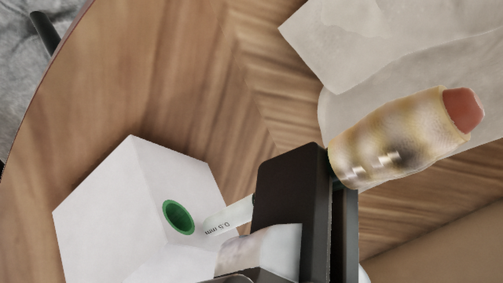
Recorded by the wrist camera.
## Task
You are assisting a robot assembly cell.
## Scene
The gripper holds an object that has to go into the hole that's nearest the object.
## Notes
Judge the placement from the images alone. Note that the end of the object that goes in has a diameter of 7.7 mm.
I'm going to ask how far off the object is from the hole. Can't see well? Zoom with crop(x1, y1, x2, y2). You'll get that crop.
crop(120, 143, 260, 283)
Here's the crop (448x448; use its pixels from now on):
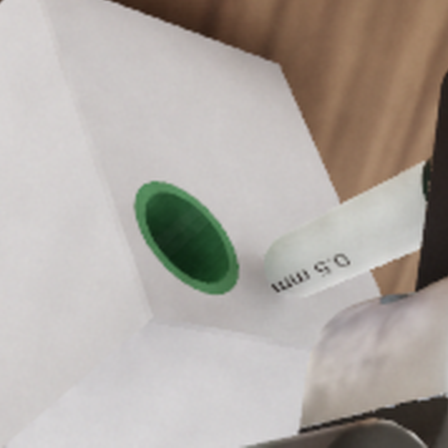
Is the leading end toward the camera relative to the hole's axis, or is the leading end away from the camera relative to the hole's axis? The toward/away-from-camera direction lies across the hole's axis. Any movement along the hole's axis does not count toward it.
Away
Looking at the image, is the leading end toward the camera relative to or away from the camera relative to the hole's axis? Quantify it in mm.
Away, 7 mm
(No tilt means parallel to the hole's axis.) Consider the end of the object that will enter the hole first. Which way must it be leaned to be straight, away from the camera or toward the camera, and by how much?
Toward the camera, 16°
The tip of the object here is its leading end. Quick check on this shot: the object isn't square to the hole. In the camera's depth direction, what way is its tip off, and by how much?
Away from the camera, 16°
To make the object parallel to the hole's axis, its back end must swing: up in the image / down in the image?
Up
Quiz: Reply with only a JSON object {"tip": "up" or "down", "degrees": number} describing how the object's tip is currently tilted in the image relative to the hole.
{"tip": "up", "degrees": 11}
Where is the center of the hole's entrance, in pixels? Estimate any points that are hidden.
(187, 237)
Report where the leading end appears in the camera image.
(280, 272)
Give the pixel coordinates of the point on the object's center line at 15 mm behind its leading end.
(385, 222)
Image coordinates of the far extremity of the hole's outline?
(209, 220)
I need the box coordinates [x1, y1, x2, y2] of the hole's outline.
[144, 192, 228, 283]
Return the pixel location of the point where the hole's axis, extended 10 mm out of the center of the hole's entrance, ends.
(257, 176)
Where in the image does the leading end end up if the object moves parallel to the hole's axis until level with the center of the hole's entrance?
(268, 281)
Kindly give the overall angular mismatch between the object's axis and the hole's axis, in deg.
19 degrees
